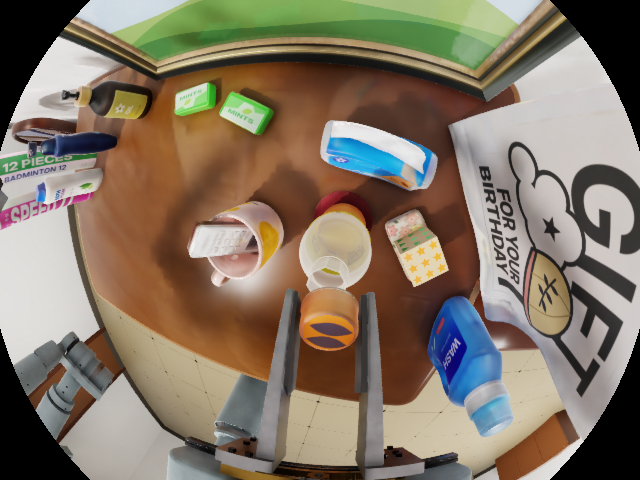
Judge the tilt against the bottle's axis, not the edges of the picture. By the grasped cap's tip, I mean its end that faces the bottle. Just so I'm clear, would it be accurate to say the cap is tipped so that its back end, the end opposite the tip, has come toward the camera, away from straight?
No
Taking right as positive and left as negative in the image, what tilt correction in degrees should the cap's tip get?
6°
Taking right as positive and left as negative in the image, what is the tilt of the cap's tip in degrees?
-6°
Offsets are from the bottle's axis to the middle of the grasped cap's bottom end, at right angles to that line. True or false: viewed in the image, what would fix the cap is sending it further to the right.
False
